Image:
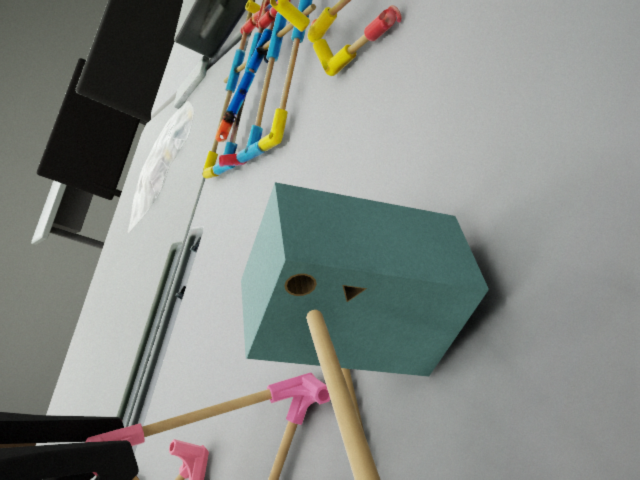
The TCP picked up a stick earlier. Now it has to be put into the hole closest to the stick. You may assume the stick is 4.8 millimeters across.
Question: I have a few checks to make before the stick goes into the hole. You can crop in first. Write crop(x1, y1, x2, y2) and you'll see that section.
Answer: crop(210, 250, 420, 460)
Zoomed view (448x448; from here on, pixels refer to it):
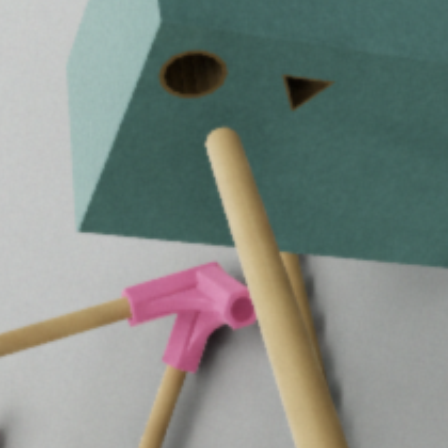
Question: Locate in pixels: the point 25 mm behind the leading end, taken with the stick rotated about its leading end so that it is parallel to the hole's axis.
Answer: (248, 293)
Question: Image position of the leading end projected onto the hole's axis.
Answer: (206, 160)
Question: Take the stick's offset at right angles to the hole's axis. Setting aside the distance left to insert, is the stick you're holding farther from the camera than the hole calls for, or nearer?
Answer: Nearer
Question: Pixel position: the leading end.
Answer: (222, 141)
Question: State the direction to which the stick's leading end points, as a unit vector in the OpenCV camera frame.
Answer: [-0.16, -0.35, 0.92]
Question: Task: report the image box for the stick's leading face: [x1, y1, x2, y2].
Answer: [205, 126, 239, 157]
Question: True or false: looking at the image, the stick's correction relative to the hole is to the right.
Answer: False
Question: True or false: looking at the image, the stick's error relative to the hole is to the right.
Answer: True
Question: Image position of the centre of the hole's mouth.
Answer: (193, 74)
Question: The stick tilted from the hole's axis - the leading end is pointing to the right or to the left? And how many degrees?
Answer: Left, 4°
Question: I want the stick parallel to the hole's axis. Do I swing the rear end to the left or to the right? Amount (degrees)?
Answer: Left, 4°
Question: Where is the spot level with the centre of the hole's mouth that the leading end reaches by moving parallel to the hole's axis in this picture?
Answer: (208, 56)
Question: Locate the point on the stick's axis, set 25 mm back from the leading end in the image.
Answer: (253, 237)
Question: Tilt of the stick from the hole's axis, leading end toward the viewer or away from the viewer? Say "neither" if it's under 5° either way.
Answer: Away
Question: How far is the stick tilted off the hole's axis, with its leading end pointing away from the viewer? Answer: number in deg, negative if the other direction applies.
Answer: +20
